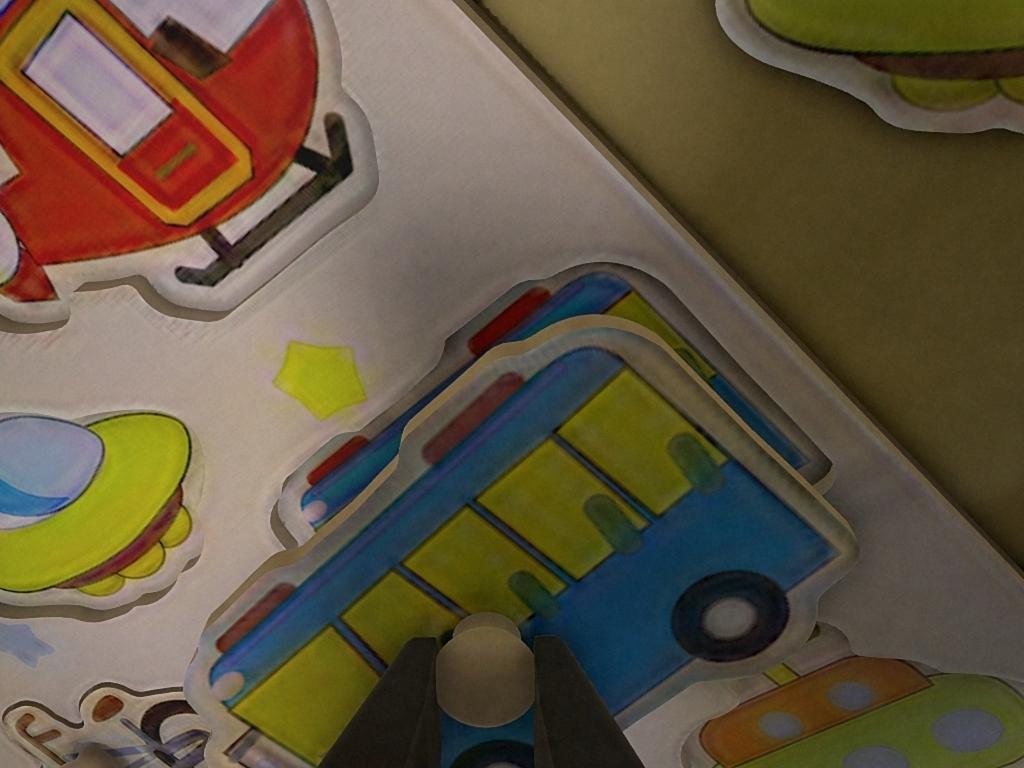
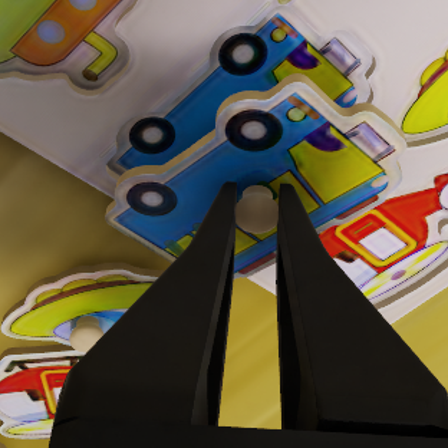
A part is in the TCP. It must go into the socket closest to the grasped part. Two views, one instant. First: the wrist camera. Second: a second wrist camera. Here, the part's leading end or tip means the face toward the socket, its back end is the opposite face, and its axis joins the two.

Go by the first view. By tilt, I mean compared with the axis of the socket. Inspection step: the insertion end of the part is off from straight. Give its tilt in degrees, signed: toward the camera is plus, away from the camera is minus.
-8.6°
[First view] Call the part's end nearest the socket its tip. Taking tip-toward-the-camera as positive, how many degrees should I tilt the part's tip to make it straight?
8.6 degrees
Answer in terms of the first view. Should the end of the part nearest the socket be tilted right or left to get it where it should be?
right
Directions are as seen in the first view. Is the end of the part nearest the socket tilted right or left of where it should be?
left
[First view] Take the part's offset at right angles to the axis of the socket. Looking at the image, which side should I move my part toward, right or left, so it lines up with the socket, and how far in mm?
Left, 0.7 mm
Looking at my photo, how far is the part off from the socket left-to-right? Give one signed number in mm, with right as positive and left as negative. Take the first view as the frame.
+0.7 mm
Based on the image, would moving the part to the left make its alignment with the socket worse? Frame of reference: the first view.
No
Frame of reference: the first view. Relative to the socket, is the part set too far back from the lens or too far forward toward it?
Too far forward toward the lens, 3.2 mm.
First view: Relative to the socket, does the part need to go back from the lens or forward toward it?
Back from the lens, 3.2 mm.
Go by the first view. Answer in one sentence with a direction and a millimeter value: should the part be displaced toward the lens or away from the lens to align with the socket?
It should be displaced 3.2 mm away from the lens.
